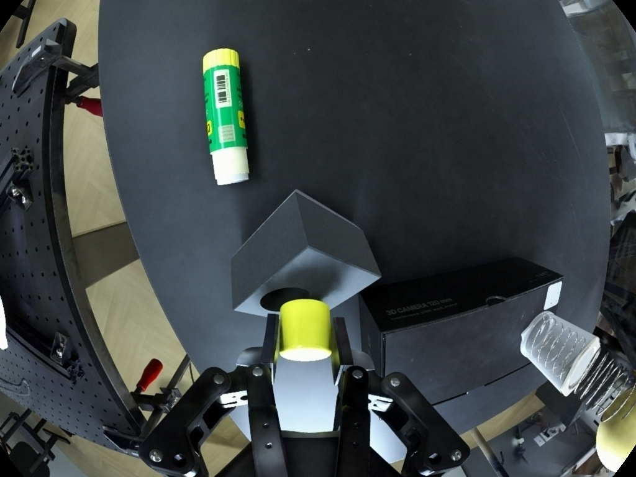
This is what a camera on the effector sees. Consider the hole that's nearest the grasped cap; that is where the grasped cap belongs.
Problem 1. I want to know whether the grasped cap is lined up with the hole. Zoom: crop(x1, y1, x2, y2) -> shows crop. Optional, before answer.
crop(210, 240, 380, 410)
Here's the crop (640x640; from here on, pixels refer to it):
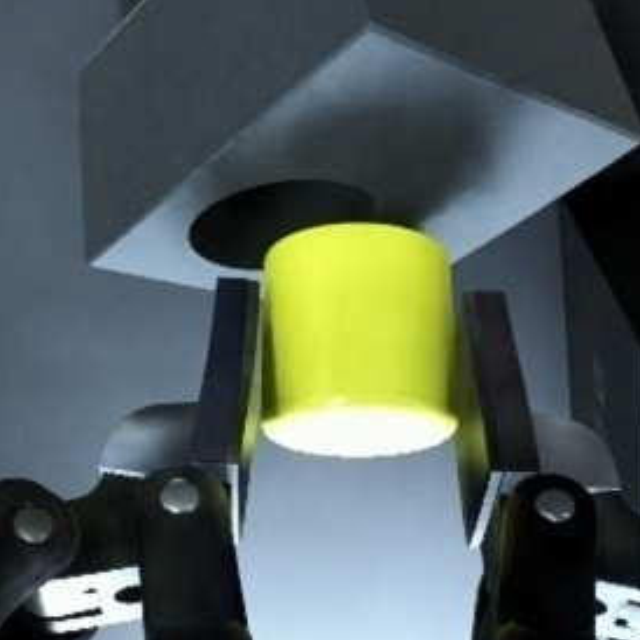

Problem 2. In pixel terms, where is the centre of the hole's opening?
(284, 228)

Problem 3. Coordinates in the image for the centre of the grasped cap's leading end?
(357, 264)

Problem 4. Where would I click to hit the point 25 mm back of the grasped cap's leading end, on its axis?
(359, 407)

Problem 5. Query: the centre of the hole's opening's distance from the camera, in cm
16.4 cm

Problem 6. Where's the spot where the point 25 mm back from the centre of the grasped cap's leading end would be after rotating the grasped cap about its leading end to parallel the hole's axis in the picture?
(388, 405)

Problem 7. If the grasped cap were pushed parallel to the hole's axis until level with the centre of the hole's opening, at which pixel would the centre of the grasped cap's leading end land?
(349, 228)

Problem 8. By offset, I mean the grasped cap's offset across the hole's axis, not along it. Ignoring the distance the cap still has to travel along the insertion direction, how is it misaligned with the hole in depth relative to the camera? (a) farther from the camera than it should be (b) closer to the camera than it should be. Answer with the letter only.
a

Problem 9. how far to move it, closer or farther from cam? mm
closer, 4 mm

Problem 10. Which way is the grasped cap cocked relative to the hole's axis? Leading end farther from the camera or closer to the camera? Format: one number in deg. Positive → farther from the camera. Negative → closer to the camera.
1

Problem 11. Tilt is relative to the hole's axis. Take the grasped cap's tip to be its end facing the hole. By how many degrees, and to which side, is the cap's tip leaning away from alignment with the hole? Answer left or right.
10 degrees, right

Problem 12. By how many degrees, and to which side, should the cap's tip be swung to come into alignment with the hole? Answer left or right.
10 degrees, left
